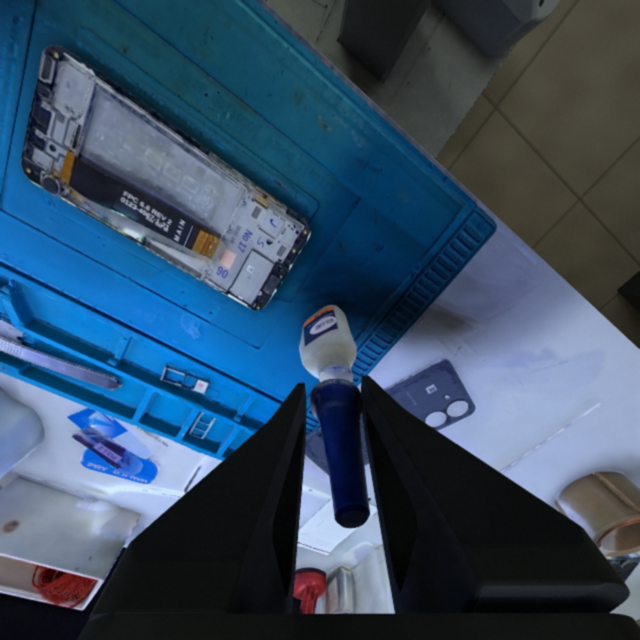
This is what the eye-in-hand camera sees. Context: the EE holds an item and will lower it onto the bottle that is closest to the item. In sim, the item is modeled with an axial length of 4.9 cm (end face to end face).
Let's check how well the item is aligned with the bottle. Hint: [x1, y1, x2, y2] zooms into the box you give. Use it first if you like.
[200, 270, 450, 520]
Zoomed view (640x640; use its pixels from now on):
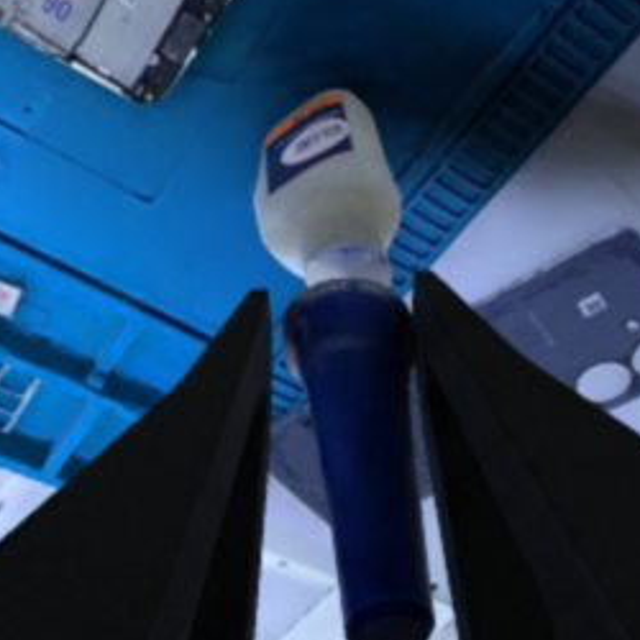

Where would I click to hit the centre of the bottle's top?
[348, 277]

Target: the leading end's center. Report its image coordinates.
[346, 326]

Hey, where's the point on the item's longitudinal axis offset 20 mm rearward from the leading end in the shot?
[360, 420]

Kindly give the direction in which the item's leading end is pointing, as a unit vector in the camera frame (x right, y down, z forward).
[-0.05, -0.40, 0.91]

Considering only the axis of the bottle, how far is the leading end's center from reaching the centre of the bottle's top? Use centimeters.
1.95 cm

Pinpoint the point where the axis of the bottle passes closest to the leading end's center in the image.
[358, 345]

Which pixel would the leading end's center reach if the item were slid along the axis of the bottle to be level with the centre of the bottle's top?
[338, 260]

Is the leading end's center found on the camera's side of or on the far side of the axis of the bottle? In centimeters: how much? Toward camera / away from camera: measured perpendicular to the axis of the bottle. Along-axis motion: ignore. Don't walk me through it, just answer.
0.46 cm to the camera's side

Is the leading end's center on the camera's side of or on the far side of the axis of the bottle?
Camera's side
